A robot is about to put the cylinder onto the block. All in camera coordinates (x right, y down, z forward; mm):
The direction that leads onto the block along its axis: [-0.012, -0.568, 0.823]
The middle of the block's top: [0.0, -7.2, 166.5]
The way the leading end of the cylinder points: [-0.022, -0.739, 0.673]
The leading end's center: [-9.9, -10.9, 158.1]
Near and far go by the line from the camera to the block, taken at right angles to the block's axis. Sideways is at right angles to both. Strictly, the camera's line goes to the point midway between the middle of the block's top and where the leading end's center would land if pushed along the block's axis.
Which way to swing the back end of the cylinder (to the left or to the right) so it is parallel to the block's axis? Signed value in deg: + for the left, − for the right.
1.1
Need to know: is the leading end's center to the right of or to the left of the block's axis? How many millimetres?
Left, 10 mm
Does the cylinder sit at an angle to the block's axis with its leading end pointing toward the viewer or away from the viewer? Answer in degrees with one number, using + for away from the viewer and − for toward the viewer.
-13.1
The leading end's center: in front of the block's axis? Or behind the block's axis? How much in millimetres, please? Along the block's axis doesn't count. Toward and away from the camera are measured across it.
In front, 7 mm
